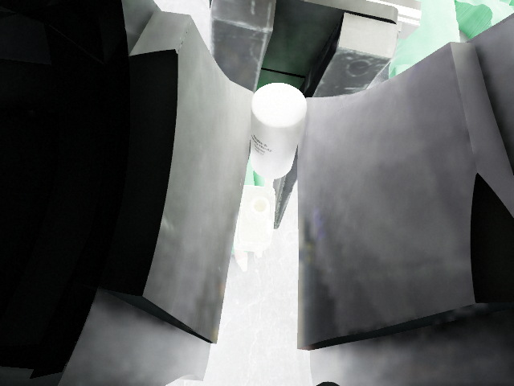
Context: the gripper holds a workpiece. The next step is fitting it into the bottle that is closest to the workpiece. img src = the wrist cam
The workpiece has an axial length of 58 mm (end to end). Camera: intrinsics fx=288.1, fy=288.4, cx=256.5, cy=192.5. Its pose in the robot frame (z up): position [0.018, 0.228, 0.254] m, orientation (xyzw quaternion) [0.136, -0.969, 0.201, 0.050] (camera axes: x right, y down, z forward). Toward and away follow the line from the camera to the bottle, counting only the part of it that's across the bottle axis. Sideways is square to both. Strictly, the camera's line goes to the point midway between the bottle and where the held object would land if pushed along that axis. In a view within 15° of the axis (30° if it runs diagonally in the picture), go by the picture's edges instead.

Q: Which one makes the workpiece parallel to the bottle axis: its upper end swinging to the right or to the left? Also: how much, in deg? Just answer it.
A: right, 7°
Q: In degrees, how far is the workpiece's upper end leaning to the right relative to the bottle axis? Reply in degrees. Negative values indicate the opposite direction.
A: -7
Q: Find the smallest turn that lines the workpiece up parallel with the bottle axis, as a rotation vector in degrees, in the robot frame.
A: [1, -8, 0]
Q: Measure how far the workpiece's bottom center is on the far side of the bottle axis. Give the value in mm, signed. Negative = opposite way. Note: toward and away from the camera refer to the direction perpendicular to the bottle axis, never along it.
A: 0
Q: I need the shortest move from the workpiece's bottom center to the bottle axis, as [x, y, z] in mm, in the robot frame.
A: [0.1, -0.3, 0.0]
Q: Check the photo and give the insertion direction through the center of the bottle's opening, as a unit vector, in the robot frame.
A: [0.00, 0.00, -1.00]
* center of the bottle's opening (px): [260, 205]
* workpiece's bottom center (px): [267, 190]
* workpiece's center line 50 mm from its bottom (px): [276, 121]
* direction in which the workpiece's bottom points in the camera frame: [-0.02, 0.40, 0.92]
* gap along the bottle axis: 21 mm
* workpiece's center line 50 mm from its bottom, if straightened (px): [298, 125]
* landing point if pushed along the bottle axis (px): [260, 206]
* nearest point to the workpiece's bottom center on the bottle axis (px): [267, 189]
